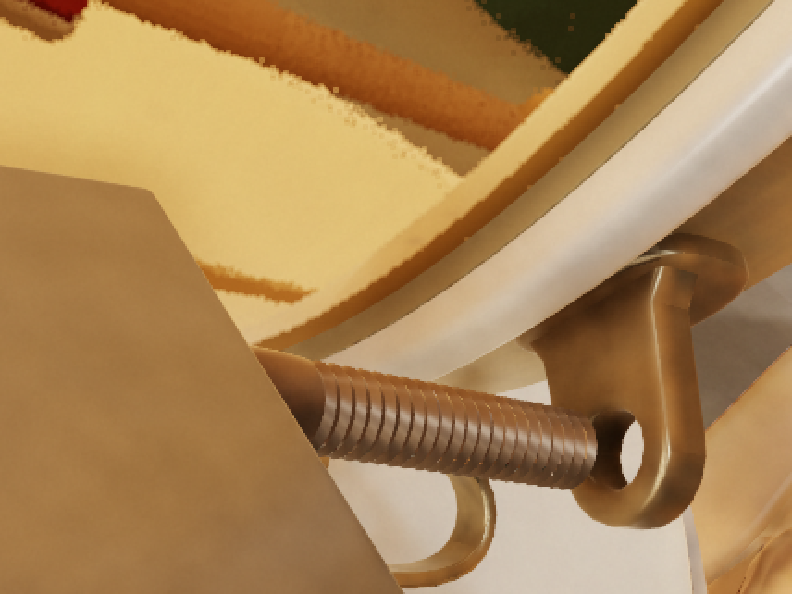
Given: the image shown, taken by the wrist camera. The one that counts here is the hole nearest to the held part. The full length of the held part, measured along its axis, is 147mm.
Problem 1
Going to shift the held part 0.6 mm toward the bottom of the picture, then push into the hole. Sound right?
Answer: Not yet. That move goes the wrong way. Swing the held part's tail end 6° further from the camera, pivoting on its leading end. Move the held part 0.6 mm toward the top of the picture. Then slide it straight in.
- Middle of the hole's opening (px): (610, 448)
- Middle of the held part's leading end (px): (573, 450)
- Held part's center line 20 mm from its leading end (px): (368, 416)
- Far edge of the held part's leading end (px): (545, 445)
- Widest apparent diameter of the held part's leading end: 80 px
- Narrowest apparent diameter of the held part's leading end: 58 px
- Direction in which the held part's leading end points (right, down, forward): [0.81, 0.18, 0.55]
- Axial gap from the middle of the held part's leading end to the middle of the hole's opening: 3.4 mm
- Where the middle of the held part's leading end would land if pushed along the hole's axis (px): (606, 455)
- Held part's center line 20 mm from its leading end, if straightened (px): (353, 416)
